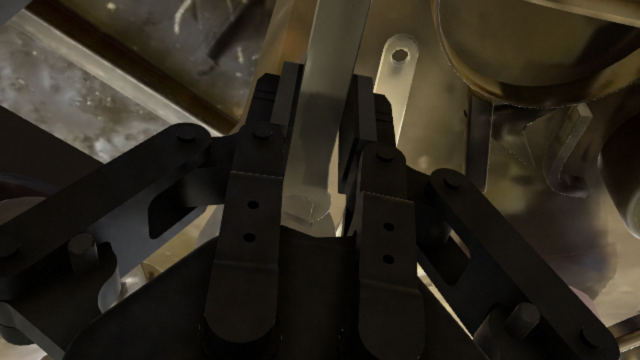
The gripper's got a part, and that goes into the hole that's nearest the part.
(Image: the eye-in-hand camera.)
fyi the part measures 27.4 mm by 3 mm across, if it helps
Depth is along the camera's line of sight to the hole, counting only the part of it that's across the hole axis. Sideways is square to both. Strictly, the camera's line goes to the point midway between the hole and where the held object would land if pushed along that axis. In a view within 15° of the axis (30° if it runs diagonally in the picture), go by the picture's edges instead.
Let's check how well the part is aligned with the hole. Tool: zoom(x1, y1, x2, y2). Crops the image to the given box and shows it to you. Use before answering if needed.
zoom(150, 10, 480, 340)
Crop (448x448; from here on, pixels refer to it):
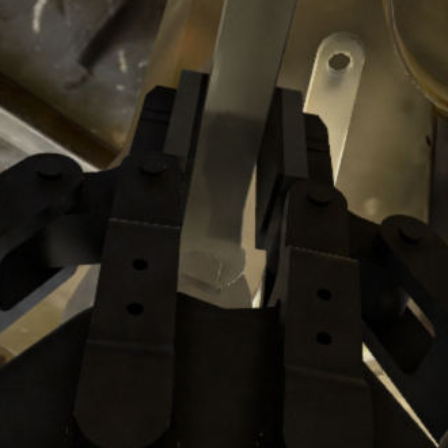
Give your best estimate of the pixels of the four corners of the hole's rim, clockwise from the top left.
(143, 256), (220, 288), (220, 297), (141, 265)
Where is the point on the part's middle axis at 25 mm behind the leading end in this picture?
(208, 226)
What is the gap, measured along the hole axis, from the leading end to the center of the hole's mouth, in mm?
5.6 mm
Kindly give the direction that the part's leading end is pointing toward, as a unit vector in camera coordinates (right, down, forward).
[-0.18, 0.68, 0.71]
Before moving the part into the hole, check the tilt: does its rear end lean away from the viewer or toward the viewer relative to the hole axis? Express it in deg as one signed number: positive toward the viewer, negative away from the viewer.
+11.1
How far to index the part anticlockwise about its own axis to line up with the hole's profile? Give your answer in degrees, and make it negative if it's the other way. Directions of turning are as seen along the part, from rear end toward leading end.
+1.1
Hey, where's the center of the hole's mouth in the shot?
(182, 277)
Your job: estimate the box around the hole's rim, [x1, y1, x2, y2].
[141, 256, 220, 297]
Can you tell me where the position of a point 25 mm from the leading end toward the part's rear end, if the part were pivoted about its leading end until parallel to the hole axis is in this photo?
(235, 231)
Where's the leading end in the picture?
(195, 281)
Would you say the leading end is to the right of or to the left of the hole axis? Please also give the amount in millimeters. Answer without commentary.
right, 4.0 mm
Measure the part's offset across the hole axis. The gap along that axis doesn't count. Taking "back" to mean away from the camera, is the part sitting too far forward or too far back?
too far forward
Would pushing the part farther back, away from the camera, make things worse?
No
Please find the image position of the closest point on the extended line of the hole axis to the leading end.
(190, 267)
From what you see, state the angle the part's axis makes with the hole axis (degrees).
19.7 degrees
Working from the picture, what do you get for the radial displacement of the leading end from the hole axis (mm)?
5.4 mm
